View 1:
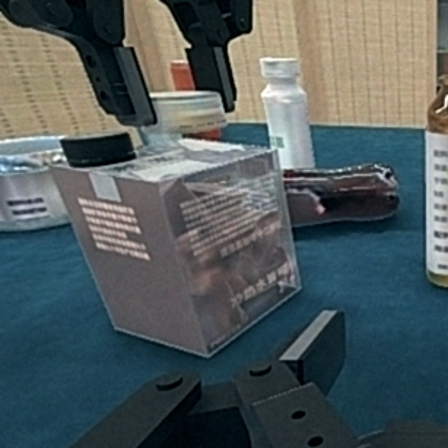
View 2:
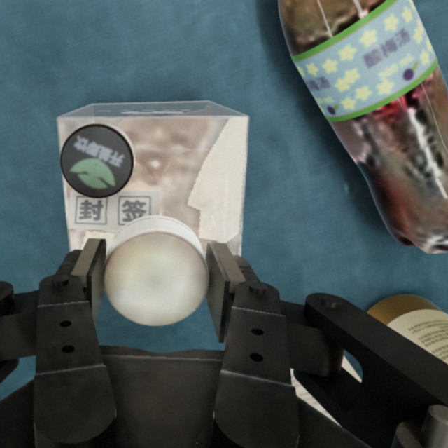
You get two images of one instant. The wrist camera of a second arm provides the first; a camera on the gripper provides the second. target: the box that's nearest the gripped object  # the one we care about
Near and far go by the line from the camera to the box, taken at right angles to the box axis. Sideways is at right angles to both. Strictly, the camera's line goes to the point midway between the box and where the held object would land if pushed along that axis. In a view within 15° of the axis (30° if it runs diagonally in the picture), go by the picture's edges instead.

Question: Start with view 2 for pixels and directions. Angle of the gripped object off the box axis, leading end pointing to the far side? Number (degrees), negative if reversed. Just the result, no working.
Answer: 1
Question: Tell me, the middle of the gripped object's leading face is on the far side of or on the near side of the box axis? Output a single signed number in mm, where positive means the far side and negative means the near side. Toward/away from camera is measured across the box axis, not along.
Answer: 16.7
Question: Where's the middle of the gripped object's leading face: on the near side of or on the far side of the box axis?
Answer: far side
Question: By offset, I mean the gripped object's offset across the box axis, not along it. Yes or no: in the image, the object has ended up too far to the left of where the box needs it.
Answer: Yes
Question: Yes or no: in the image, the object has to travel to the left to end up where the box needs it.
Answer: No
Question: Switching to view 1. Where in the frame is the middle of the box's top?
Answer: (174, 155)
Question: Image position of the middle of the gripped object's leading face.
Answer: (187, 127)
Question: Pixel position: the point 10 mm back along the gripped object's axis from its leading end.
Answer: (182, 110)
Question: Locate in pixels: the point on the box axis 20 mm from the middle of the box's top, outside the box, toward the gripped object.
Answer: (165, 122)
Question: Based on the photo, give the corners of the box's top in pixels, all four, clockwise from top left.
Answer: (44, 164), (185, 137), (278, 148), (158, 182)
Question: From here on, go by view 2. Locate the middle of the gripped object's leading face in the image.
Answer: (155, 260)
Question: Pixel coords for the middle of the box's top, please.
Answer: (154, 209)
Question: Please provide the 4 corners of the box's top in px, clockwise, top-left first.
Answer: (55, 117), (251, 111), (239, 288), (73, 291)
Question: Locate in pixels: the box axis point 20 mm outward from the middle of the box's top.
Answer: (155, 225)
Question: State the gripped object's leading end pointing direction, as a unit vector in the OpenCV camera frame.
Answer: [0.02, -0.33, 0.94]
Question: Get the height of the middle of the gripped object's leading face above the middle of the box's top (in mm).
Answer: 18.3
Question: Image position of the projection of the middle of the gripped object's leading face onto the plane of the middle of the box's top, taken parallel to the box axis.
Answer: (154, 243)
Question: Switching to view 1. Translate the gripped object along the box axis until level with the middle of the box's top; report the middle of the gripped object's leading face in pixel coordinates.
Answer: (195, 158)
